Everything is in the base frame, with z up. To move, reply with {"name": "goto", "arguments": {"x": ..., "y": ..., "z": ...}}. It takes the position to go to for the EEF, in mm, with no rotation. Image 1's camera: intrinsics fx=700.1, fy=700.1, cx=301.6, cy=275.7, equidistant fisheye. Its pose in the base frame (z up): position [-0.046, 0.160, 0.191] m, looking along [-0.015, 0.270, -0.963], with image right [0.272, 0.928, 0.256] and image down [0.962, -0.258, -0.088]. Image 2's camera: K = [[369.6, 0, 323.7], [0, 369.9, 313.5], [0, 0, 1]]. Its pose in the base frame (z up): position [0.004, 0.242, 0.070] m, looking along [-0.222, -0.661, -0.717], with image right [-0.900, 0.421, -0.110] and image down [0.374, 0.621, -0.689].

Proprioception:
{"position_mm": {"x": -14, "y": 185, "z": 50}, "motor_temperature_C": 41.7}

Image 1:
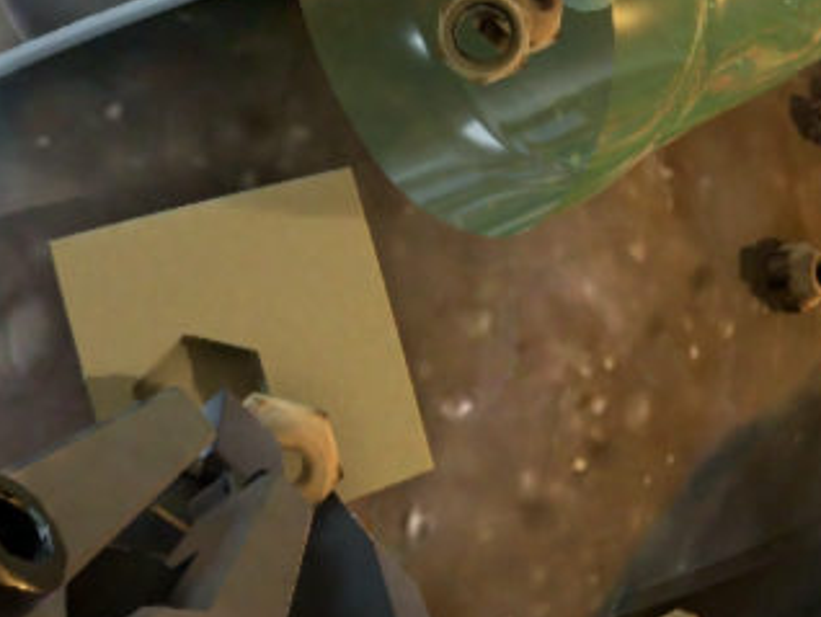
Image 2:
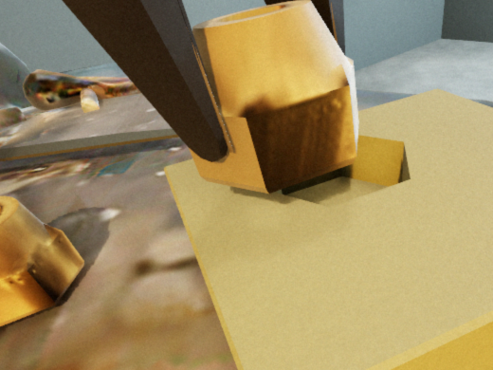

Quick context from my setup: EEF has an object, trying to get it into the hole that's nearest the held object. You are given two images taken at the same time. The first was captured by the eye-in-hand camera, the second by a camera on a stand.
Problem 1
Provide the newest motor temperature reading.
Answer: 41.7 C
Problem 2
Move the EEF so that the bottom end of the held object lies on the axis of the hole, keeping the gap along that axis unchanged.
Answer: {"name": "goto", "arguments": {"x": -27, "y": 176, "z": 50}}
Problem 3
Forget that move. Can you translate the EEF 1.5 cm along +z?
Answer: {"name": "goto", "arguments": {"x": -14, "y": 185, "z": 65}}
